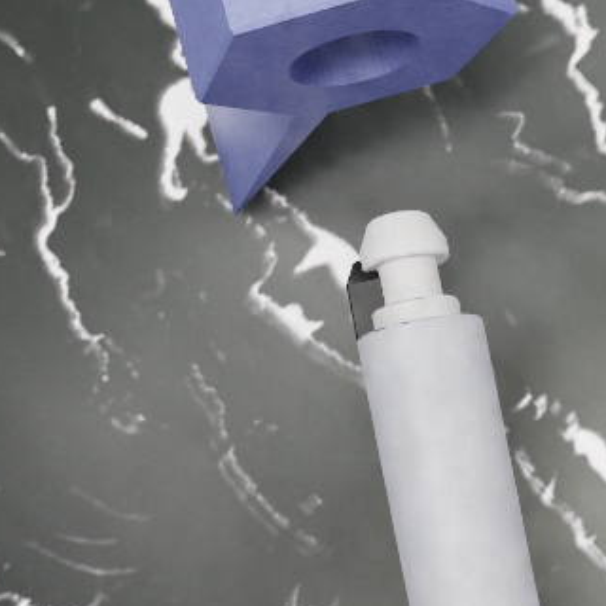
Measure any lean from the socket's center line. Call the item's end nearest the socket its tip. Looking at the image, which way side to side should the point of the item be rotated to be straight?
Left
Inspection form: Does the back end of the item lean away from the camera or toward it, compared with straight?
The back end leans 4° toward the camera.
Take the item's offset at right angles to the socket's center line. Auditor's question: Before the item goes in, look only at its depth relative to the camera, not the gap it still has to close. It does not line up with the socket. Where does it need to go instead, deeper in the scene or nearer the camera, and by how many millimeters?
Nearer the camera, 2 mm
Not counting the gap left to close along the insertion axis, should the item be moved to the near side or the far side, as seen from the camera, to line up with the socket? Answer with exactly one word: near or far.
near
